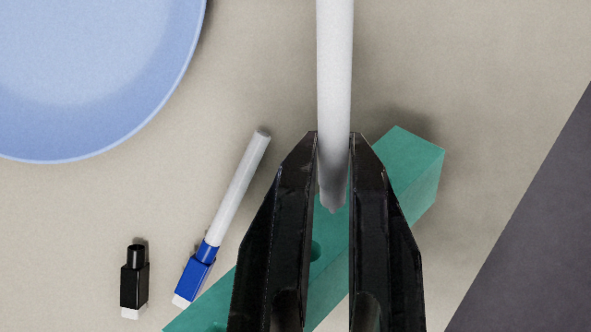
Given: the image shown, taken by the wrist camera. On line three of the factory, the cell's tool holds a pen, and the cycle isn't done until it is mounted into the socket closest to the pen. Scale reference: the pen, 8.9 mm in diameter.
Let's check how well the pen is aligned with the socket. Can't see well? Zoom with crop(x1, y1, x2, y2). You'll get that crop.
crop(260, 110, 420, 270)
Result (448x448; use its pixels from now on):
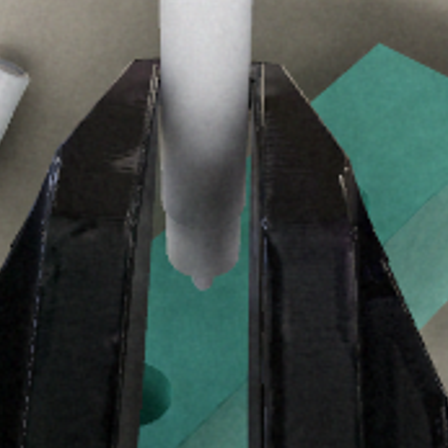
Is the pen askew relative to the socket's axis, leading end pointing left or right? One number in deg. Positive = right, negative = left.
0
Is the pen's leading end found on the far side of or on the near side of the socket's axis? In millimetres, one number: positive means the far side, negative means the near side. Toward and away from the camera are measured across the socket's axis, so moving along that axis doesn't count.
-0.1
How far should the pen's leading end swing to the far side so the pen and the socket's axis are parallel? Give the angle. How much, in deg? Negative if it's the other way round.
3
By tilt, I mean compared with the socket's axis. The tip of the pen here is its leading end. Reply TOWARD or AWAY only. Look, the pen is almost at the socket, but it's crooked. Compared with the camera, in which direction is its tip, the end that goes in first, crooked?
TOWARD
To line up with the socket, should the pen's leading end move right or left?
Left
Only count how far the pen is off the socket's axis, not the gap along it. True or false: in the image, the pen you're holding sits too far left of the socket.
False
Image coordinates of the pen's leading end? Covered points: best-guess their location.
(203, 286)
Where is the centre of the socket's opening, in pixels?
(132, 393)
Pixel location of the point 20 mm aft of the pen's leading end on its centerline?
(204, 156)
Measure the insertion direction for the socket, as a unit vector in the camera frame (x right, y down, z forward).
[0.05, 0.70, 0.71]
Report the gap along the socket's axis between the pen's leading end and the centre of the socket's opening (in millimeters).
20.6
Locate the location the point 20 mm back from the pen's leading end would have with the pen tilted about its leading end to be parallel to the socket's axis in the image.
(203, 164)
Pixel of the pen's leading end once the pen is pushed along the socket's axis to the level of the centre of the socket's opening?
(202, 393)
